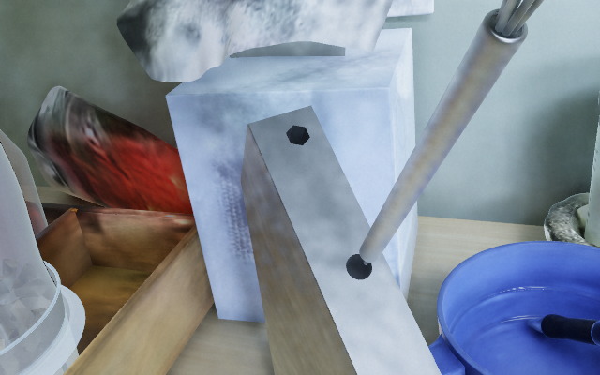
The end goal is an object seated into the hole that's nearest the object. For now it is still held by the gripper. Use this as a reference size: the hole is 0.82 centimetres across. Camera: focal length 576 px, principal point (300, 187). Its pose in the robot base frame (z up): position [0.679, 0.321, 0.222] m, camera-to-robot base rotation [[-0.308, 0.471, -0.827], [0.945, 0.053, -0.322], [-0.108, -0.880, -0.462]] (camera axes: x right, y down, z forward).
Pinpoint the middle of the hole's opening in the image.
(359, 266)

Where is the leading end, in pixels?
(365, 258)

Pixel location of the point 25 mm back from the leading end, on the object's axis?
(384, 227)

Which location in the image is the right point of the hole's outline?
(372, 267)

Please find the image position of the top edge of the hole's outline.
(358, 253)

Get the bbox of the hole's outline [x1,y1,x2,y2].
[346, 254, 372, 279]

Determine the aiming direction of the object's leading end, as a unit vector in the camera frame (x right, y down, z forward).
[-0.08, 0.42, 0.90]

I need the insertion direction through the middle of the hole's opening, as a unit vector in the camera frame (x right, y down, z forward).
[-0.14, 0.40, 0.90]

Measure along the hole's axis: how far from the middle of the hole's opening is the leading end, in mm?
8.3 mm

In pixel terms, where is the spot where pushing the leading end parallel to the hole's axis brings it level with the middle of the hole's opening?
(359, 266)

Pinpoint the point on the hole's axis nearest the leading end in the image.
(366, 258)

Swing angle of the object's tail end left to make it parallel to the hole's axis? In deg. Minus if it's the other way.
-3.4

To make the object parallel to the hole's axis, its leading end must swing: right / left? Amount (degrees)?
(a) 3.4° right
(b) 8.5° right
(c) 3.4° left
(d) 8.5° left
c

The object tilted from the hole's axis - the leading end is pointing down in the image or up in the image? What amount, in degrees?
1.0° down

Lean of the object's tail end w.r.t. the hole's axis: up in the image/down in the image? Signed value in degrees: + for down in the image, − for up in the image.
-1.0

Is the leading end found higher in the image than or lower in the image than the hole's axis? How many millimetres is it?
0.1 mm higher

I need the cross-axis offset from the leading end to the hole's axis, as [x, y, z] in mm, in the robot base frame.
[0.1, 0.0, -0.1]

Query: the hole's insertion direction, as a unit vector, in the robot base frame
[-0.51, -0.41, -0.76]
